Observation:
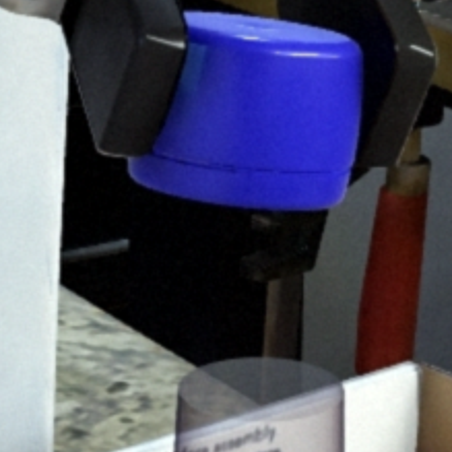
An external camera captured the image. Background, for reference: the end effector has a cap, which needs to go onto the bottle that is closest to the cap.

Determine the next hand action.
Tilt the cap's back end 6 degrees to the left and 9 degrees nearer to the camera, pivoting on its bottom. Shift the cap 4.0 mm to the right and 2.0 mm nearer to the camera. Then guide it straight on.
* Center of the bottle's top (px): [261, 388]
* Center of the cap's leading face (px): [235, 188]
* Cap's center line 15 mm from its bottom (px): [249, 78]
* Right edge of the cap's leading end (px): [344, 202]
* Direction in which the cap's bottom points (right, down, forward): [-0.13, 0.98, 0.17]
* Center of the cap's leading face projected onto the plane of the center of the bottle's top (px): [232, 382]
